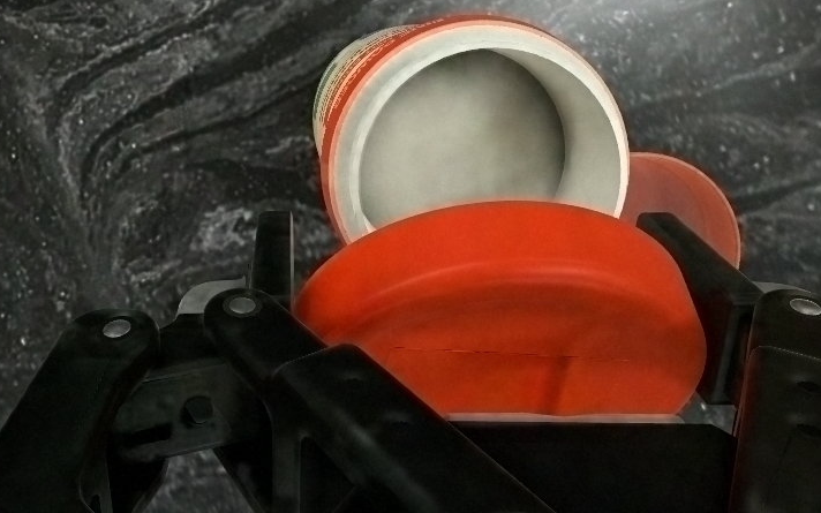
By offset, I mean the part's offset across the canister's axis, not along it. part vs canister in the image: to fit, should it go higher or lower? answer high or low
high

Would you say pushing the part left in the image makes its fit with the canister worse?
Yes

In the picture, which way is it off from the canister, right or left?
left

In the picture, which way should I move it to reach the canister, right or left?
right

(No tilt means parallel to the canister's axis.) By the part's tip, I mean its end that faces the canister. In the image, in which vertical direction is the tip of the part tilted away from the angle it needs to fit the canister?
Up
